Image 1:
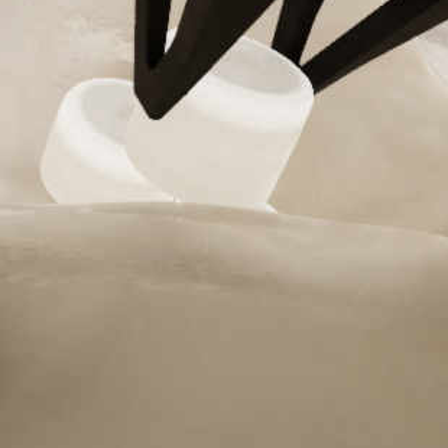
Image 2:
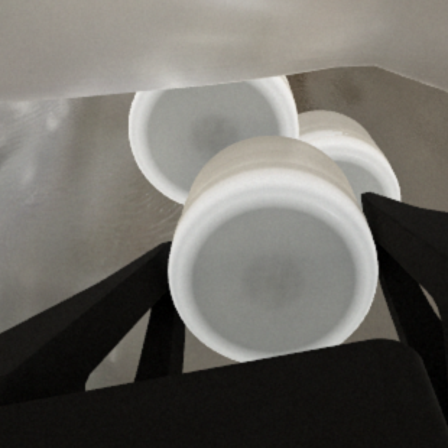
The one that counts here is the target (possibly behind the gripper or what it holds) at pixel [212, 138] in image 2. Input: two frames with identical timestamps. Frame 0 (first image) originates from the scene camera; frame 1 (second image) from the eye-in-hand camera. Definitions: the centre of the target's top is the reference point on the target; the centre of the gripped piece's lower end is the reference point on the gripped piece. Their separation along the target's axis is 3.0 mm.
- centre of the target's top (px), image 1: x=133, y=114
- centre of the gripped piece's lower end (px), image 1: x=199, y=159
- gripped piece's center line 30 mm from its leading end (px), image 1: x=229, y=85
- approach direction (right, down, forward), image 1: [-0.35, 0.81, 0.48]
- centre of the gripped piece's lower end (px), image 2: x=271, y=217
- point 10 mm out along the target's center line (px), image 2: x=209, y=149
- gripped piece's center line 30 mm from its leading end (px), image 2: x=273, y=264
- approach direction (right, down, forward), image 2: [-0.04, -0.36, 0.93]
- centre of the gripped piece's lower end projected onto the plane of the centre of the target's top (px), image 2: x=270, y=213
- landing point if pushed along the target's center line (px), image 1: x=195, y=166
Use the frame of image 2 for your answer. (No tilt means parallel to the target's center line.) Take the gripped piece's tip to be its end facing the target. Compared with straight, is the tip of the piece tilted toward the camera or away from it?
The tip is tilted 4° away from the camera.
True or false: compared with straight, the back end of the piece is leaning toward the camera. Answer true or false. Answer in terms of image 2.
true
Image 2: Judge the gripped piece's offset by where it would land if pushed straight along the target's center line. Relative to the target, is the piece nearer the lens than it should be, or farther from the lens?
Farther
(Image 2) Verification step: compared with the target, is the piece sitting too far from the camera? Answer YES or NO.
YES
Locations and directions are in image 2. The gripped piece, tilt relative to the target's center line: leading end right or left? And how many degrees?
right, 1 deg
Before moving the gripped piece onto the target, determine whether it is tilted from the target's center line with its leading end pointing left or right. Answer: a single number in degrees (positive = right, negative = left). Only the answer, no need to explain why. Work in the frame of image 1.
3
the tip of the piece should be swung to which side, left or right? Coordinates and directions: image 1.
left
